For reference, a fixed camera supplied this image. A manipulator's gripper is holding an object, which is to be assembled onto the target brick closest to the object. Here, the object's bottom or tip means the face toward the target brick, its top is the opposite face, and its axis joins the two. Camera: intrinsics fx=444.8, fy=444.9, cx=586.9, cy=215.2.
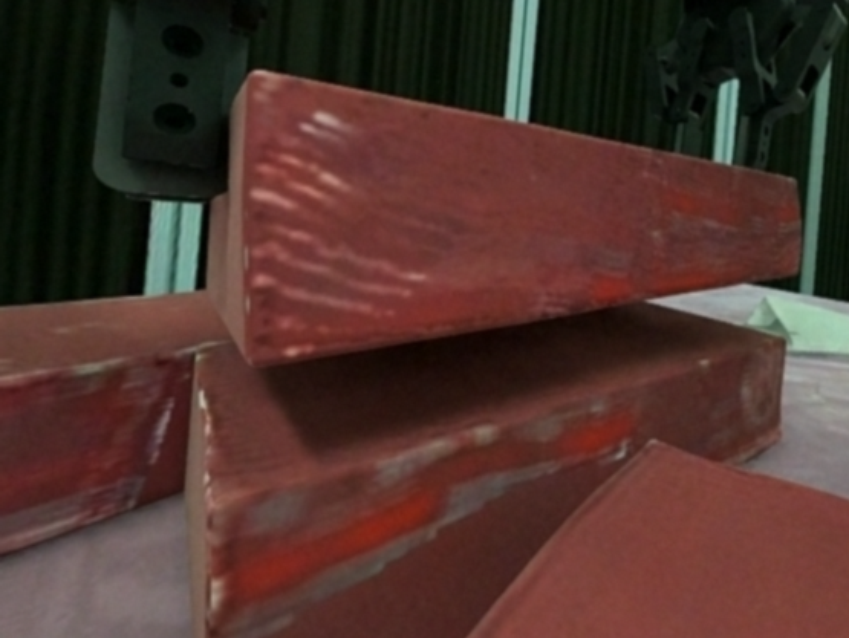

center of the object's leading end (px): (564, 283)
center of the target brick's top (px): (547, 337)
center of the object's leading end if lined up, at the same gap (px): (551, 281)
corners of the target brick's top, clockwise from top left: (194, 338), (627, 295), (791, 337), (208, 514)

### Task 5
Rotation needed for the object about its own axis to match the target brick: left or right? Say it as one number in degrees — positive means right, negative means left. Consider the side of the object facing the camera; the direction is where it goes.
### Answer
-1

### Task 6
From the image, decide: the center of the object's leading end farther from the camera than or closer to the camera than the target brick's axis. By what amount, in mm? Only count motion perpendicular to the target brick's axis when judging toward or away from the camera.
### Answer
Hard to tell from this view: probably between 5.0 mm closer and 6.0 mm farther. I'd look again from closer, or from another side.

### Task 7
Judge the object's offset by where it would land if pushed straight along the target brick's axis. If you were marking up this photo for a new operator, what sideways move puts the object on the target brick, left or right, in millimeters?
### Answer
Left, 5.7 mm

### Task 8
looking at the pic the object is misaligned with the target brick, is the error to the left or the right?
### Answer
to the right

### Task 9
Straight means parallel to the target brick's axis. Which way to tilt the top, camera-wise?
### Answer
Toward the camera.

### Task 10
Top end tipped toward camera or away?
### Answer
away
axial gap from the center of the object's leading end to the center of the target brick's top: 25.3 mm
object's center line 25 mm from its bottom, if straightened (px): (568, 227)
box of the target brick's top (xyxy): [194, 295, 791, 514]
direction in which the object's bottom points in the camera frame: [-0.01, 1.00, -0.02]

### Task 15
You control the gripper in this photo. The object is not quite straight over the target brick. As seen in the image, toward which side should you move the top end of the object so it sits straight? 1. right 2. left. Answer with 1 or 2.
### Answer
1

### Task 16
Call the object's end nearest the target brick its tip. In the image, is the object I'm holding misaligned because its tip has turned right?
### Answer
Yes
